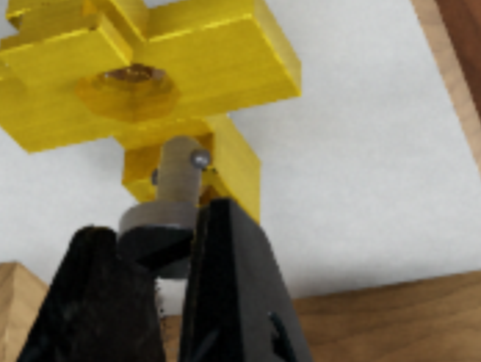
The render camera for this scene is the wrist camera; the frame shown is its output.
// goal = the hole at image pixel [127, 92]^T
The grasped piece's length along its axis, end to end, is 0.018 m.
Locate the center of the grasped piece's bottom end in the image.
(183, 142)
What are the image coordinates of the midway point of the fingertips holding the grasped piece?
(169, 231)
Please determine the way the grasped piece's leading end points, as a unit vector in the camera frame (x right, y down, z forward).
[0.09, -0.78, 0.62]
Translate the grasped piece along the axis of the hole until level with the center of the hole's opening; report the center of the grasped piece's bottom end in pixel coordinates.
(187, 85)
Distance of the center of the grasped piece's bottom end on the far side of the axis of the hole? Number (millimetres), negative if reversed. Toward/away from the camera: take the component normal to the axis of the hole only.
-3.2
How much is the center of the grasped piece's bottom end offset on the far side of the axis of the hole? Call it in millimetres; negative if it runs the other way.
-3.2
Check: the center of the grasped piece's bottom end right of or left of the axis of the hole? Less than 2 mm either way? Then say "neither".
right
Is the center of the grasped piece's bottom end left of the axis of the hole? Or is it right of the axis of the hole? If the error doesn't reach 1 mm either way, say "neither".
right
